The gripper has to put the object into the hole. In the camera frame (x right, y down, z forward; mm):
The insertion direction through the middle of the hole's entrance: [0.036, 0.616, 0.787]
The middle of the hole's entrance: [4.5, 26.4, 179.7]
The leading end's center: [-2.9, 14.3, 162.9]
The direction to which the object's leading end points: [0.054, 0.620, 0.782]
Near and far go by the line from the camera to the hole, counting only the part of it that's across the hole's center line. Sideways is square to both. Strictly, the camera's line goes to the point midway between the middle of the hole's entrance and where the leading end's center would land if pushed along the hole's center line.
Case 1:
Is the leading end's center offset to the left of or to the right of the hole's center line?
left
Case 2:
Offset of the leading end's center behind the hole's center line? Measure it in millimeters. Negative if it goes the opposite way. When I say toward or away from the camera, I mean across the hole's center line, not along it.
-0.5
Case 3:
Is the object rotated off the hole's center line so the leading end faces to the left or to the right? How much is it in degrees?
right, 1.0°
